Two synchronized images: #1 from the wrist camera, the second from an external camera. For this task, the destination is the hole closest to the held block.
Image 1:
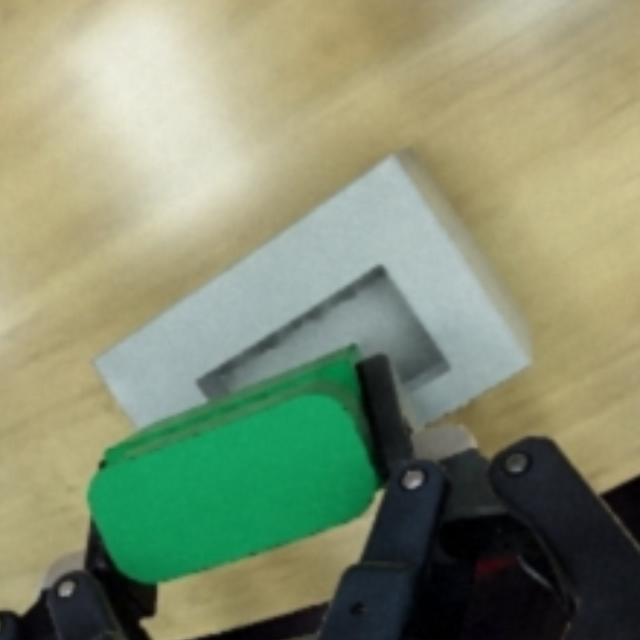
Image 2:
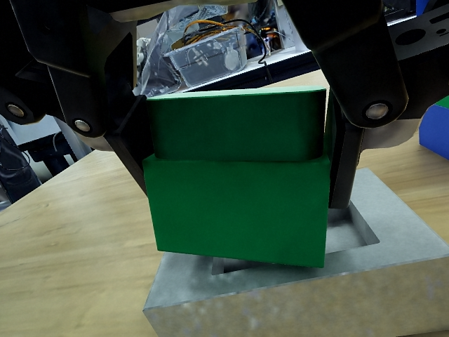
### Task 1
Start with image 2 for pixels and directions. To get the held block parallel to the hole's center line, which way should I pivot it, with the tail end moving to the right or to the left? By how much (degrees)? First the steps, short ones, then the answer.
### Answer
Leading end at (241, 235)
50 mm back along its center line: (234, 115)
If it were straight, that would be at (201, 124)
The difference has a component of 34.1 px to the right
At about 2.83 px/mm, that's 34.1 / 2.83 = 12.0 mm
Its tail end leans asin(12.0 / 50) = 14° that way, so its leading end points to the left
Answer: 14 degrees left

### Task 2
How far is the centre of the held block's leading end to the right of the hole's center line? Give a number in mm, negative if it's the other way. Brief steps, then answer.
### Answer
Leading end at (241, 235), hole at (284, 232)
Gap along the axis ≈ 8.6 mm
Pushed straight in, it lands at (246, 250)
Its miss has a component of 41.5 px to the left
Scale that way ≈ 2.28 px/mm
Offset = 41.5 / 2.28 = 18.2 mm
Answer: -18.2

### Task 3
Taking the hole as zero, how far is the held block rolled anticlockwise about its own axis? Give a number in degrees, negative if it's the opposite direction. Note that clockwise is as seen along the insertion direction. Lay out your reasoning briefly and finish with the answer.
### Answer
Across its leading end, its midline runs from (172, 229) to (320, 241)
Matched to the hole, that would run from (168, 236) to (317, 233)
So it's rolled about 10° clockwise
Answer: -10

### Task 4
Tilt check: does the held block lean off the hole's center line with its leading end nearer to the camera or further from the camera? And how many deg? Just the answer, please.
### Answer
4 degrees nearer

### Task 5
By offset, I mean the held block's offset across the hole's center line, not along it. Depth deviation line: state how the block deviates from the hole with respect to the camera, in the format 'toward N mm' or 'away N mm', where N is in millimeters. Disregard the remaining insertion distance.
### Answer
toward 4.7 mm

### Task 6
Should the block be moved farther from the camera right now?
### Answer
Yes

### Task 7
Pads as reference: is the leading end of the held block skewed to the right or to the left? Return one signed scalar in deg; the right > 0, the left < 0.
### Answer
-1

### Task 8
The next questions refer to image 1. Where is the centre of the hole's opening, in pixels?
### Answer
(317, 377)

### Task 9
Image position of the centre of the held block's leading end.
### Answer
(272, 436)

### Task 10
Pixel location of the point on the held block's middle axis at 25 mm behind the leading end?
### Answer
(255, 457)

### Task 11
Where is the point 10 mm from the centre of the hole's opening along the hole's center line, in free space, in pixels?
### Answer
(307, 389)

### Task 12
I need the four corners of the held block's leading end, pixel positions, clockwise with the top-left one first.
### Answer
(149, 423), (356, 342), (400, 445), (192, 521)

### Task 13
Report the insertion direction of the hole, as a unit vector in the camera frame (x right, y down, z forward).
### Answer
[0.31, -0.08, 0.95]

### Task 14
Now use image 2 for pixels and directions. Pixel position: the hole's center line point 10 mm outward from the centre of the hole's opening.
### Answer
(279, 214)

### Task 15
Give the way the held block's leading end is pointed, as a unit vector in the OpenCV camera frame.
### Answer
[0.07, 0.94, 0.33]

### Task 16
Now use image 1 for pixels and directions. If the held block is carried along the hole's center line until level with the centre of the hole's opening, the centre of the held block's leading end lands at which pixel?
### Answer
(281, 425)

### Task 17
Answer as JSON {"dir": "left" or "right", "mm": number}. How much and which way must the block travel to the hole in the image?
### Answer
{"dir": "right", "mm": 10.2}

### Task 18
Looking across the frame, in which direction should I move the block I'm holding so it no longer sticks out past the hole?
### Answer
To the right.
